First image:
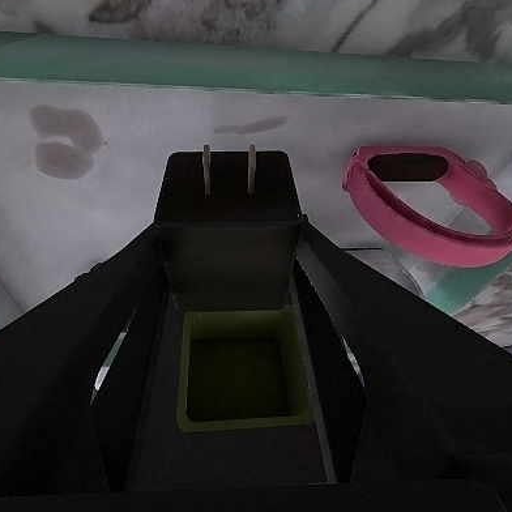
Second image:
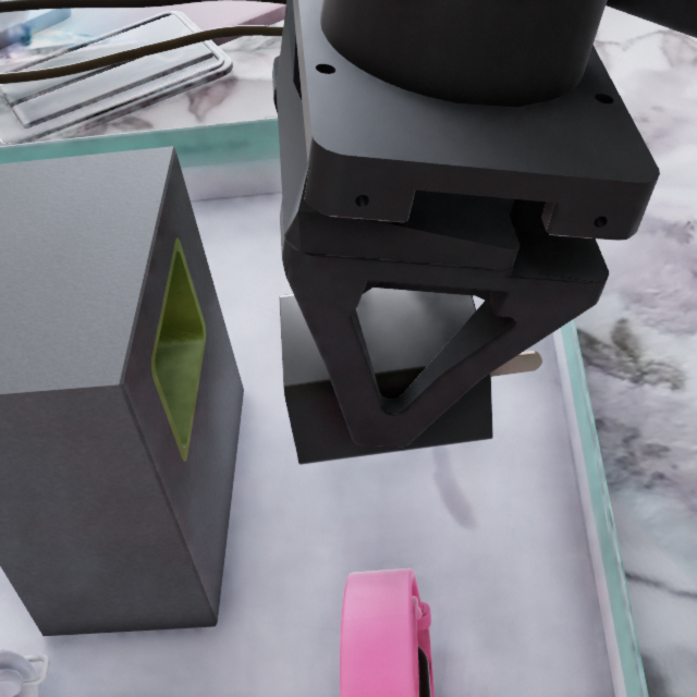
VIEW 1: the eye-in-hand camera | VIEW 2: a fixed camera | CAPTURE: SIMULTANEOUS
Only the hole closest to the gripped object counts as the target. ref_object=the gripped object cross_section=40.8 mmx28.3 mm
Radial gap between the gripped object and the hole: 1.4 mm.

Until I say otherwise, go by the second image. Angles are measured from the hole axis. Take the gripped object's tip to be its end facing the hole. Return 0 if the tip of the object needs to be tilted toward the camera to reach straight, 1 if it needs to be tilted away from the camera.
1
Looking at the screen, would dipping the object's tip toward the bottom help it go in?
No
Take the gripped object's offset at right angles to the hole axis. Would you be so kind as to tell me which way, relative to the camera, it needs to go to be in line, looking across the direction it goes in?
Toward the camera
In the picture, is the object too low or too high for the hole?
It's too low in the picture.
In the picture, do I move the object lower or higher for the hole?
Move it higher in the picture.
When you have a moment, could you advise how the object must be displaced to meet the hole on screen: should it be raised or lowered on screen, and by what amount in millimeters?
Raised, 10.4 mm
